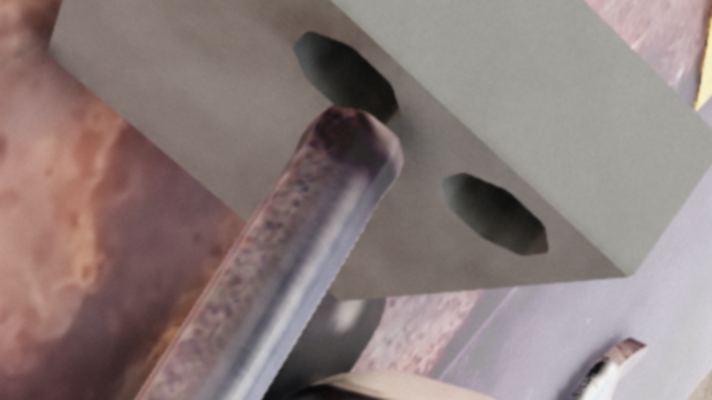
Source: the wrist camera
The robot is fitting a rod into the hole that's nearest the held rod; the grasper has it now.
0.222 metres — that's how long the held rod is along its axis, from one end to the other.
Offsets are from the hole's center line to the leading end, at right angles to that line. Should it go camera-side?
Yes.

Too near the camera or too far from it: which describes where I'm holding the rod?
Too far from it.

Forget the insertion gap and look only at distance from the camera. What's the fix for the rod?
Move it toward the camera.

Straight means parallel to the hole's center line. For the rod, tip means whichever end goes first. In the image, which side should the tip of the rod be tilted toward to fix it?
Right

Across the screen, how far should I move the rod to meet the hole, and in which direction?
5.5 mm to the left

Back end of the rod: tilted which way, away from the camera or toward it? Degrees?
Toward the camera, 9°

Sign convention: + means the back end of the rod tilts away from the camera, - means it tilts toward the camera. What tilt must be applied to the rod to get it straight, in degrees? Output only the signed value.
+9
